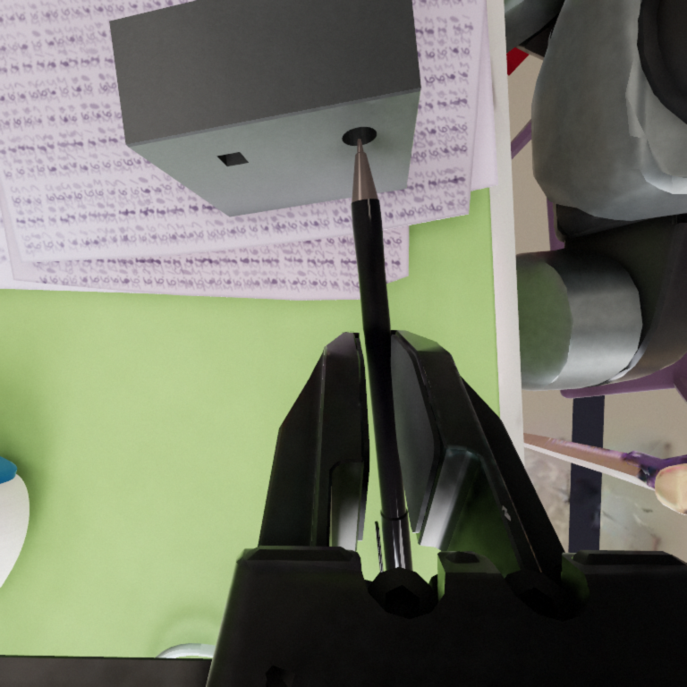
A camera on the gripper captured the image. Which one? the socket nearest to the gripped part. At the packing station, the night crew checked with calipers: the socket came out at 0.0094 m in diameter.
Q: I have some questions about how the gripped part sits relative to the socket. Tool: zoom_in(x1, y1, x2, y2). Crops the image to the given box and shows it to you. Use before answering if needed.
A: zoom_in(280, 80, 450, 250)
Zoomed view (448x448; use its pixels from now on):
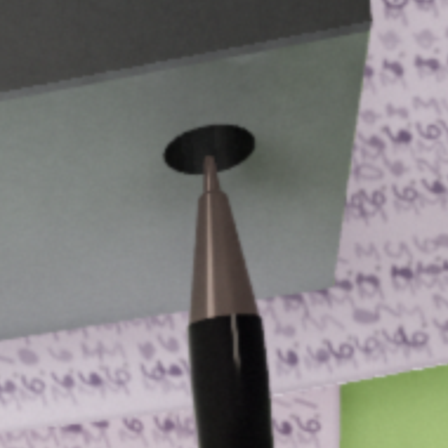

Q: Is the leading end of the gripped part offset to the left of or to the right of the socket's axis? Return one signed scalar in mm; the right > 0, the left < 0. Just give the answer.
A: -0.1

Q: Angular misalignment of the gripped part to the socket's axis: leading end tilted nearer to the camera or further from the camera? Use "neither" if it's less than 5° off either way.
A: Nearer

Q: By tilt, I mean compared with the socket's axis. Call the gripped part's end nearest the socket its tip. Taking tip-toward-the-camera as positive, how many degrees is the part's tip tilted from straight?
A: 8 degrees

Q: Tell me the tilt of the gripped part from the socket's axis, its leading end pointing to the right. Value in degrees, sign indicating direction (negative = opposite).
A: 1

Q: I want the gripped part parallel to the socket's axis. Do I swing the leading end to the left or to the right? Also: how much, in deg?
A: Left, 1°

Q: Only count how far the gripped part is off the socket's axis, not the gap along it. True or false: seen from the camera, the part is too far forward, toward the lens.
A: True

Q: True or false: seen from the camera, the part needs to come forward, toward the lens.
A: False
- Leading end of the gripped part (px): [208, 155]
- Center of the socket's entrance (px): [209, 150]
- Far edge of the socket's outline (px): [212, 173]
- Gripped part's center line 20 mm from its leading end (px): [228, 364]
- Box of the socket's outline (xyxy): [163, 124, 255, 174]
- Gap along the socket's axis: 1.6 mm
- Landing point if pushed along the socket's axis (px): [206, 138]
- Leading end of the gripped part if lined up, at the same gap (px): [211, 166]
